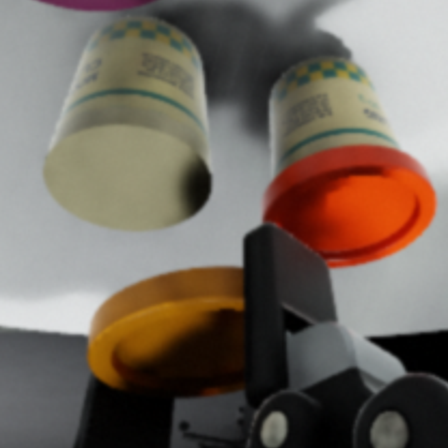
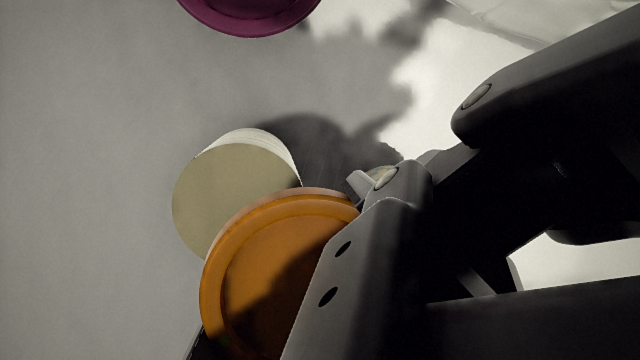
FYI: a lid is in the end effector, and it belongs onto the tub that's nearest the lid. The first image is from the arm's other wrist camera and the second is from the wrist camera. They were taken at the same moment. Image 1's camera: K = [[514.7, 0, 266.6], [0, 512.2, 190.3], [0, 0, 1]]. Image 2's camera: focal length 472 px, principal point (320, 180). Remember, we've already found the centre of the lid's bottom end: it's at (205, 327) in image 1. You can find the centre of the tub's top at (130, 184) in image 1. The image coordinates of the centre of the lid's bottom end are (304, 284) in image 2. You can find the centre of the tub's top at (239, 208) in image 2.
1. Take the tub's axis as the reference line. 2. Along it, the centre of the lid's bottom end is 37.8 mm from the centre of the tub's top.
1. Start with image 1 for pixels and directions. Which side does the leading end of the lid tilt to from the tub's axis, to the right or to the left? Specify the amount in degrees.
4° left
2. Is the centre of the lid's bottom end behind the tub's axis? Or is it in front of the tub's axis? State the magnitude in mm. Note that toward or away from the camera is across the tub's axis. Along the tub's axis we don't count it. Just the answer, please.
4.7 mm behind
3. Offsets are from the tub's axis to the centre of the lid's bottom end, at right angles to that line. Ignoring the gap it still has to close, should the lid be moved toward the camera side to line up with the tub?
Yes
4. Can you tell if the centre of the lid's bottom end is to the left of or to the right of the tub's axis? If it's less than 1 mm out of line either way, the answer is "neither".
right
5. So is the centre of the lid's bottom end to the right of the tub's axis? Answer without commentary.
yes
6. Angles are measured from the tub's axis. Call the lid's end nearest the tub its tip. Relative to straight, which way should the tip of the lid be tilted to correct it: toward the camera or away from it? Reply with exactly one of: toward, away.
toward
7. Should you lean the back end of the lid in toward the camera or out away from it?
away
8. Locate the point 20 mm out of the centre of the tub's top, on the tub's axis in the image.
(122, 248)
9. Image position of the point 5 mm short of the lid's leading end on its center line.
(206, 347)
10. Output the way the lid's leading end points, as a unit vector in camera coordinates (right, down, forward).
[-0.14, -0.75, 0.65]
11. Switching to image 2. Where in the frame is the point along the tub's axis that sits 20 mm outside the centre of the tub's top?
(233, 231)
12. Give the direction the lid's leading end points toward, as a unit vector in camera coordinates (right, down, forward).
[-0.15, -0.23, 0.96]
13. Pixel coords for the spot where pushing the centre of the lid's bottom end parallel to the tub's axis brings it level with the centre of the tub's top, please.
(299, 230)
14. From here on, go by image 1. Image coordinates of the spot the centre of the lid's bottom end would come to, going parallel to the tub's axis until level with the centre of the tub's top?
(205, 199)
